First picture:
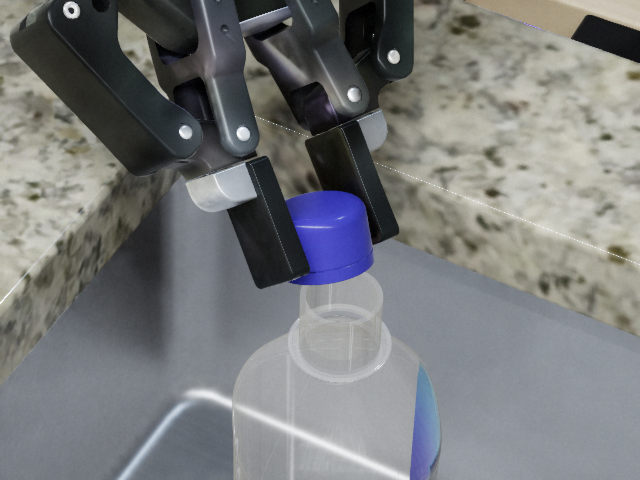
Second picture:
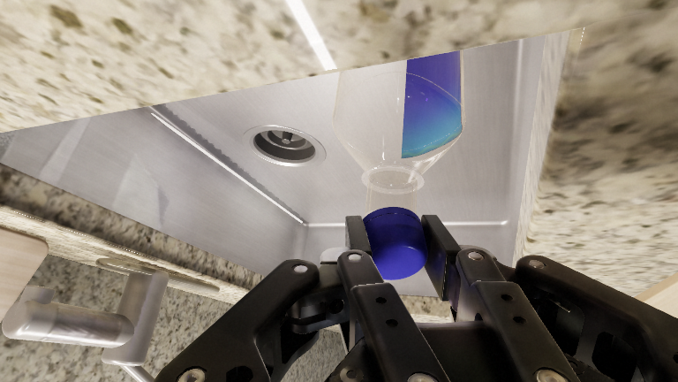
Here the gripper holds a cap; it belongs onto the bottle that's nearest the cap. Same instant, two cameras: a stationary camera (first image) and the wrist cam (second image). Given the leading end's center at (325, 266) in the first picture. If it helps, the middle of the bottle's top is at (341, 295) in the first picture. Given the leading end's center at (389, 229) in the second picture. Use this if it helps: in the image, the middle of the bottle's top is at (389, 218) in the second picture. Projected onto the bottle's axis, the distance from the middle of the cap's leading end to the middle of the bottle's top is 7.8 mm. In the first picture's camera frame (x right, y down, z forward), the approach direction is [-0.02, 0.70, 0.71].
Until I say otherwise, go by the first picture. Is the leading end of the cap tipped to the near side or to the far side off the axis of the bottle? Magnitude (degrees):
Near side, 24 deg

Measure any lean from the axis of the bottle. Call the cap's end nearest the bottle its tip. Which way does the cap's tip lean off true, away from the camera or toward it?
Toward

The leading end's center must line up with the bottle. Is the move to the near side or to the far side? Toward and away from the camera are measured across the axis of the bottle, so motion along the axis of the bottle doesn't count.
Near side

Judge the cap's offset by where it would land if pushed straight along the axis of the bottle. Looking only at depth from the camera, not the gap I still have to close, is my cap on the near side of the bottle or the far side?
It's on the far side.

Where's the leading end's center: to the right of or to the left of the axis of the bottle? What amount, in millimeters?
Left, 5.2 mm

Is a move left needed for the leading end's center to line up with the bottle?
No

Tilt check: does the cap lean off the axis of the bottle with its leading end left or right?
Right
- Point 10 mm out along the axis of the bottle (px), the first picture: (342, 273)
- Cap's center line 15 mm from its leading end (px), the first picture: (318, 219)
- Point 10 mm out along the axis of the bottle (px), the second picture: (388, 238)
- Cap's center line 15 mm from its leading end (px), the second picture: (394, 254)
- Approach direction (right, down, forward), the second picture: [0.12, -0.91, 0.40]
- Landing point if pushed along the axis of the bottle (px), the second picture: (390, 213)
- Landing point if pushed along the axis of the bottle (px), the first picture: (324, 283)
